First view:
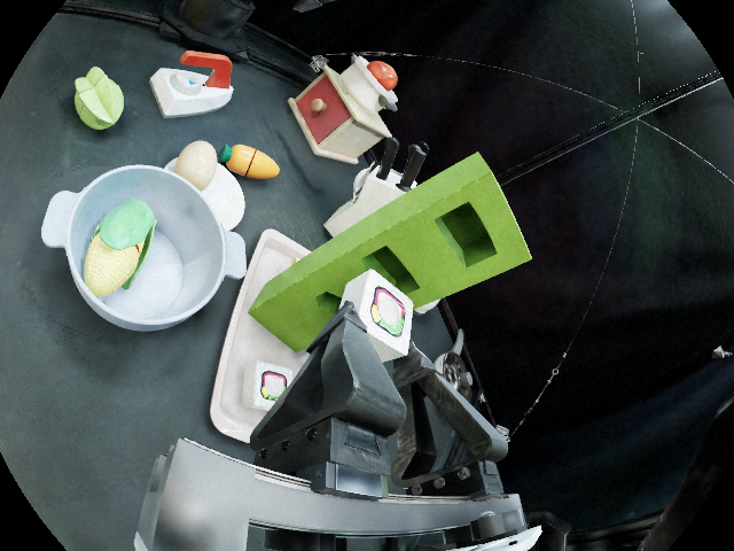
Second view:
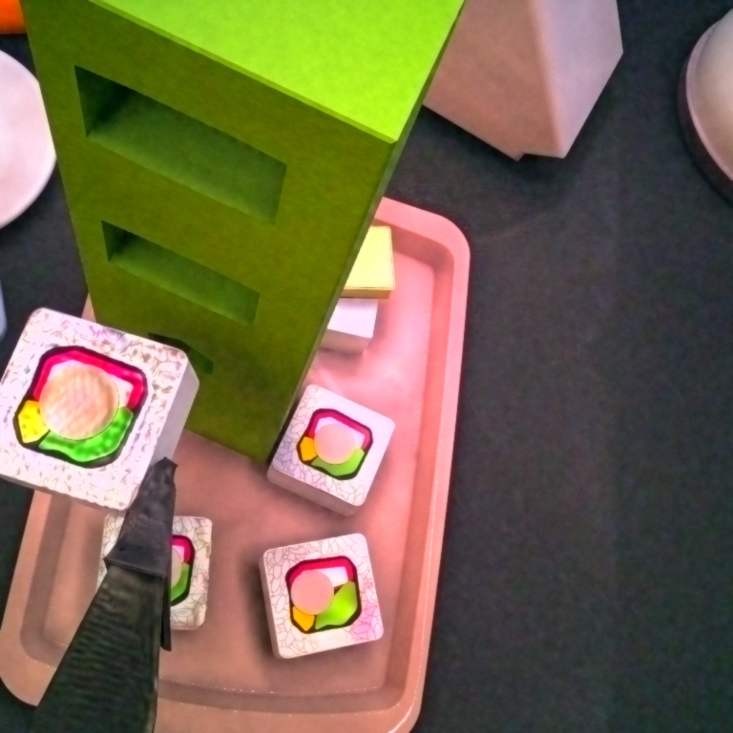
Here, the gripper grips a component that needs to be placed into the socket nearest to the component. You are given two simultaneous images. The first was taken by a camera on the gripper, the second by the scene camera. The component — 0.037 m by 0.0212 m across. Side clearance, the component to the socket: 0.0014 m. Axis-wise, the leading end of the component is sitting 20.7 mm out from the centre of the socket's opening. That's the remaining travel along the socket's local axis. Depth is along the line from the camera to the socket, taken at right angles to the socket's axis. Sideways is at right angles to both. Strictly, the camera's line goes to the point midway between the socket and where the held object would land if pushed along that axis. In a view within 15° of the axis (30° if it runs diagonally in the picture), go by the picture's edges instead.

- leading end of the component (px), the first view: (381, 291)
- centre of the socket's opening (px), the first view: (390, 274)
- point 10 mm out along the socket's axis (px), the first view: (388, 284)
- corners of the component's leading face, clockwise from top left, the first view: (347, 281), (370, 267), (413, 301), (389, 311)
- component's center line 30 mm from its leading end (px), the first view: (372, 334)
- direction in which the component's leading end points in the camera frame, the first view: [0.18, -0.73, 0.66]
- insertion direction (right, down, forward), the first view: [0.18, -0.63, 0.75]
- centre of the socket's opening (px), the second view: (180, 276)
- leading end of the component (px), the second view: (122, 341)
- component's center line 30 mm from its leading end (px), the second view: (72, 463)
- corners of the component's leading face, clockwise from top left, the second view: (36, 304), (189, 351), (201, 376), (61, 332)
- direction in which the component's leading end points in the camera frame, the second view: [0.29, -0.91, 0.28]
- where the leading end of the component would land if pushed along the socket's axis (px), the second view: (163, 269)
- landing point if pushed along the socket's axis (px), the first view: (385, 269)
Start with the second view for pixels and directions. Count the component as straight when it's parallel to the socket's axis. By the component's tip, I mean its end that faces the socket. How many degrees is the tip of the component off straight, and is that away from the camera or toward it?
4°, toward the camera
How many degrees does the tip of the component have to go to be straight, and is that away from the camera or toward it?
4°, away from the camera
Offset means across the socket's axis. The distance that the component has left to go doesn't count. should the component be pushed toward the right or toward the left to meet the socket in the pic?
toward the right
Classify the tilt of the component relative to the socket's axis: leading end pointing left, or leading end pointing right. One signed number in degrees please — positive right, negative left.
-7
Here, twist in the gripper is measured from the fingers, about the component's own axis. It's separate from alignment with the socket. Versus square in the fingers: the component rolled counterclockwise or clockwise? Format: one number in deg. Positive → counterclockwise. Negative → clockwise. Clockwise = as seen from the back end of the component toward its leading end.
1
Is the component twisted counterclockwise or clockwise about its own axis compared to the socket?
counterclockwise
